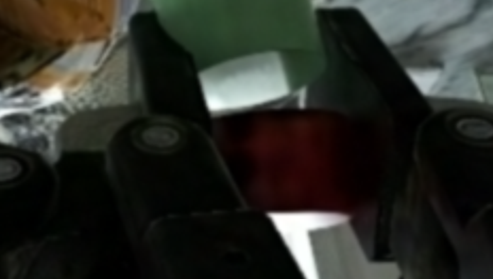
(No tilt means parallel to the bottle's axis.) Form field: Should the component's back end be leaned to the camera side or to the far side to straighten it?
The back end should be leaned 4° to the camera side.

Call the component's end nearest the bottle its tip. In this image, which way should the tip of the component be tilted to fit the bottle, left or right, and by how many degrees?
Left, 7 degrees

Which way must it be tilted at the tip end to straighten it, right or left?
left

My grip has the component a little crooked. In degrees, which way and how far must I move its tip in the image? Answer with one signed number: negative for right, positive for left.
7°
